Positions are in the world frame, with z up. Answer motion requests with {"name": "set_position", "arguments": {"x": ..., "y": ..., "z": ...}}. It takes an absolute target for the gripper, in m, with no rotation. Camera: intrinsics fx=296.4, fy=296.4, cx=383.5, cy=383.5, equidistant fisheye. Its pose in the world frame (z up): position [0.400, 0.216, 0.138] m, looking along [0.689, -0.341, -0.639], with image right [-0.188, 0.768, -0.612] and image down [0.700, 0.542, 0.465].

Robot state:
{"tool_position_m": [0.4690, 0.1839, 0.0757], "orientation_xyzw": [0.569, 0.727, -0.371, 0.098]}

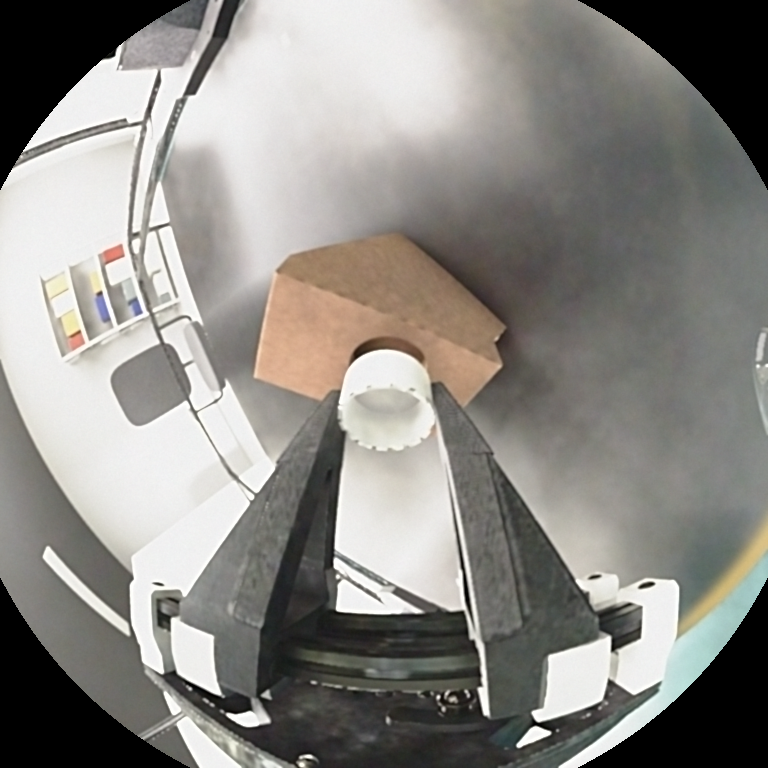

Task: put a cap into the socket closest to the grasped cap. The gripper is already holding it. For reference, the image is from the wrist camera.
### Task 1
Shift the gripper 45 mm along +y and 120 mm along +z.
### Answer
{"name": "set_position", "arguments": {"x": 0.4690, "y": 0.2289, "z": 0.1957}}
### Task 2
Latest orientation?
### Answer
[0.569, 0.727, -0.371, 0.098]
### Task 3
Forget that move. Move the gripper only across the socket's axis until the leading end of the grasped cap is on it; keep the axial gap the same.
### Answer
{"name": "set_position", "arguments": {"x": 0.4728, "y": 0.1840, "z": 0.0756}}
